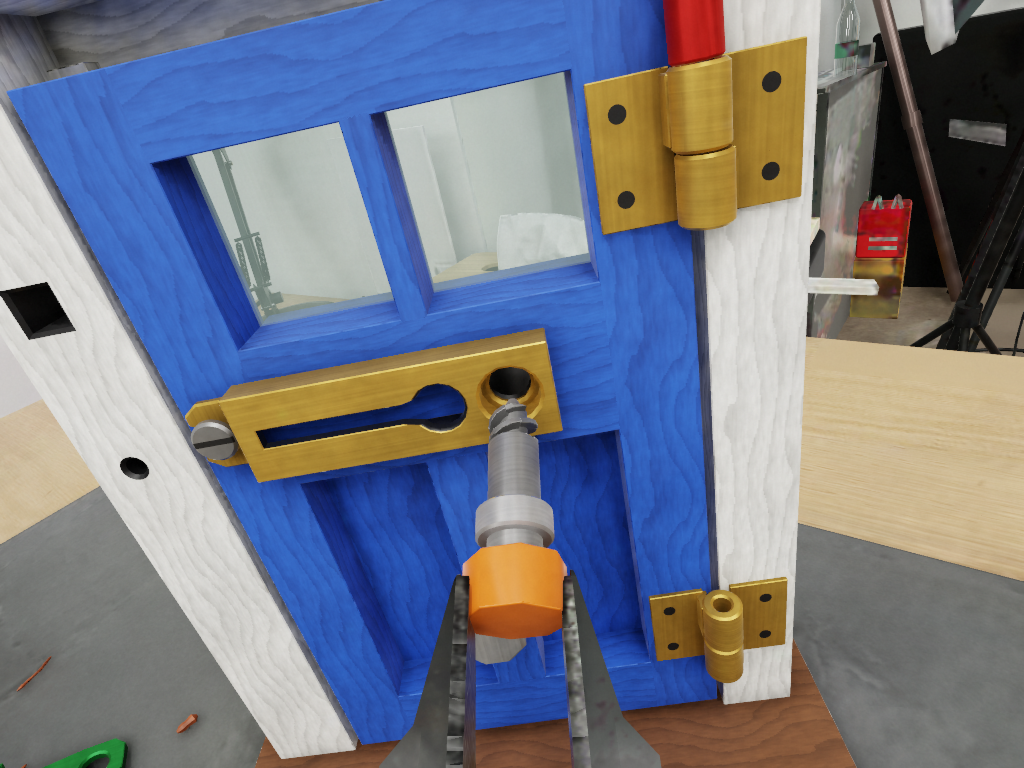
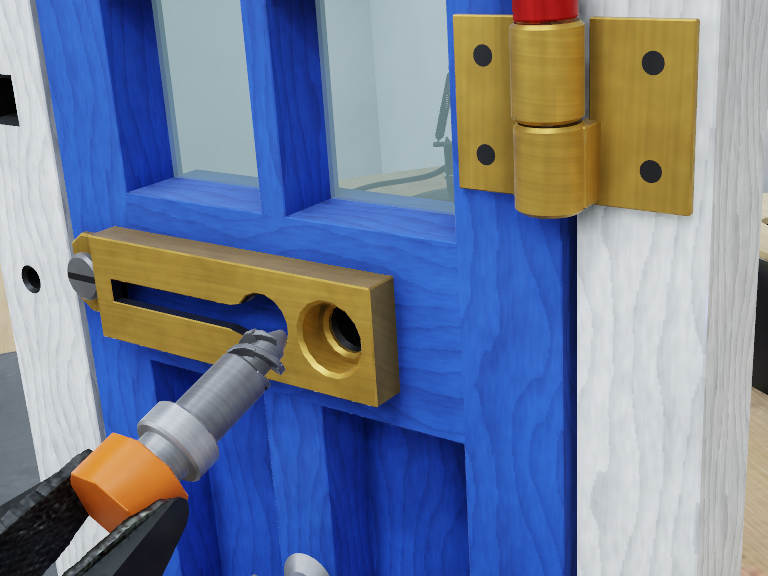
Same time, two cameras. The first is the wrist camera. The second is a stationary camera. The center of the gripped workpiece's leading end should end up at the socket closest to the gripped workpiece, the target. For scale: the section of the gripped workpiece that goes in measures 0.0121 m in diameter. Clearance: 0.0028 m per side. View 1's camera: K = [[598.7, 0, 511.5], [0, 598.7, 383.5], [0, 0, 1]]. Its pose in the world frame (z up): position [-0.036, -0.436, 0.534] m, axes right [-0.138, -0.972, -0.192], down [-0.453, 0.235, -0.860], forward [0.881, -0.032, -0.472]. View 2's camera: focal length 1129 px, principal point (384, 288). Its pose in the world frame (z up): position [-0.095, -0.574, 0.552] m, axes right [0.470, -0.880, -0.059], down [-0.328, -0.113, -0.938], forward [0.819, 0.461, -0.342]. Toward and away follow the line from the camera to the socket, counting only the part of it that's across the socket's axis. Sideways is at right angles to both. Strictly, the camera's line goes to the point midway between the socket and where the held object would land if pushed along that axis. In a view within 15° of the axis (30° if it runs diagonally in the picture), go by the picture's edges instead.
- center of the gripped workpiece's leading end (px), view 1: (512, 400)
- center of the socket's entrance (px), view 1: (510, 395)
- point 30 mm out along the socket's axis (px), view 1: (511, 456)
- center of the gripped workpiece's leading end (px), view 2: (283, 332)
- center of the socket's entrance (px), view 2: (329, 339)
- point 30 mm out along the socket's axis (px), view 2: (244, 387)
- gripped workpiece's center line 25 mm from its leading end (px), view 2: (209, 409)
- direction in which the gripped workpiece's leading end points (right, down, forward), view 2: [0.58, -0.62, 0.53]
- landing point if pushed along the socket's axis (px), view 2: (334, 306)
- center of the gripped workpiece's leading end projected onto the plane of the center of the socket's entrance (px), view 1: (512, 367)

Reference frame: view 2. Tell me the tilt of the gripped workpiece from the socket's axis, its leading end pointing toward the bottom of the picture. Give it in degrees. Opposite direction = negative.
-16

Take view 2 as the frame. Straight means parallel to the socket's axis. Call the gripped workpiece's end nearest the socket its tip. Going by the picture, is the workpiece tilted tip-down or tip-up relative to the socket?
tip-up

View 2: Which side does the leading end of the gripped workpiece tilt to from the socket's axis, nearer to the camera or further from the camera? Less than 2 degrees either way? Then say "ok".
nearer

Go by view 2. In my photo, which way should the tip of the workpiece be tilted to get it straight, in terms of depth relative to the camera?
Away from the camera

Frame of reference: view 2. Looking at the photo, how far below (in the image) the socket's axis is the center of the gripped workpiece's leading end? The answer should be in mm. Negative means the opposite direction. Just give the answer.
-6.3

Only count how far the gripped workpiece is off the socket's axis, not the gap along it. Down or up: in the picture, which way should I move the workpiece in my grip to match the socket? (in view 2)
down

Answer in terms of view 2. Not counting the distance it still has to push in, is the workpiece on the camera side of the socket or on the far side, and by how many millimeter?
On the camera side, 6.5 mm.

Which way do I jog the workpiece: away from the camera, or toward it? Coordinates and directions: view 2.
away
